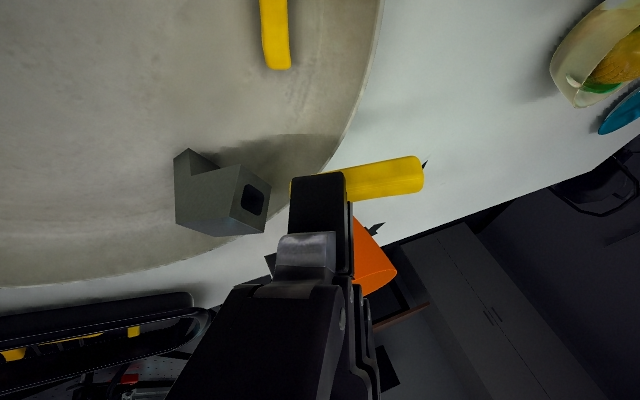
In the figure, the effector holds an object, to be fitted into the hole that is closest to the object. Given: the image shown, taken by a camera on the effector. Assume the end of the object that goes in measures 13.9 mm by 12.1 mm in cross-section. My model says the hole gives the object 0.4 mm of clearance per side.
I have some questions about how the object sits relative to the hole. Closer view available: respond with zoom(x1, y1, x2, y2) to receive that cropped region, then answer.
zoom(190, 90, 450, 350)
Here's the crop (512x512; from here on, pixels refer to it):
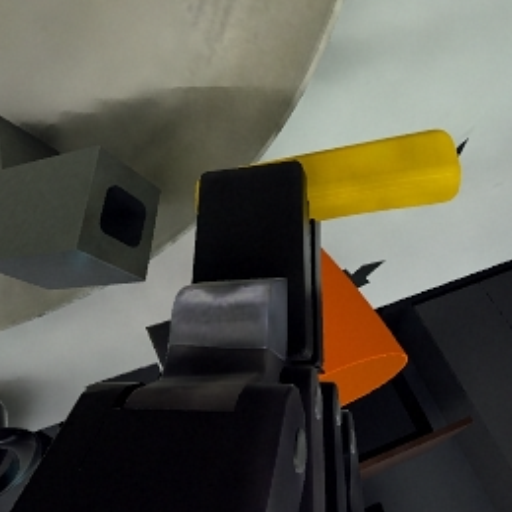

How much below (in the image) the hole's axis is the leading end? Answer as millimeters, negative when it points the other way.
1

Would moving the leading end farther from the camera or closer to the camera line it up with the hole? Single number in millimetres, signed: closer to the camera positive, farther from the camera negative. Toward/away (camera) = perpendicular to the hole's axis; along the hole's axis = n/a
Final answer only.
0

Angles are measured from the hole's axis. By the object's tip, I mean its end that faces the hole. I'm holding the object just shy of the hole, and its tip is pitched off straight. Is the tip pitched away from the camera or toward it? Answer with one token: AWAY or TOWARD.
TOWARD
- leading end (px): (201, 207)
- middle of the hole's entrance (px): (124, 216)
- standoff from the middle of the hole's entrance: 22 mm
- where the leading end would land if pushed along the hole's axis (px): (125, 219)
